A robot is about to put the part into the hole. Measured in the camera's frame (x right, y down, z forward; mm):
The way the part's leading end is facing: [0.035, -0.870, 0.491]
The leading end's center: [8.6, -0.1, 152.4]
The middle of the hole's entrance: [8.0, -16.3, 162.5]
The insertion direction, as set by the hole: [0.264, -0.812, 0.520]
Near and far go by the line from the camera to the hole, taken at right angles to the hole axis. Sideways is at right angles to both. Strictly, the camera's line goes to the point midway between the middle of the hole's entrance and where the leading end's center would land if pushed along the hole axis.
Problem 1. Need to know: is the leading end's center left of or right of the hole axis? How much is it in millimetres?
right, 5.6 mm
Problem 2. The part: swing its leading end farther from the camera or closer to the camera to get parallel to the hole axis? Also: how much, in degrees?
farther, 2°
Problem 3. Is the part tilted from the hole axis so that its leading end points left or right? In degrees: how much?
left, 14°
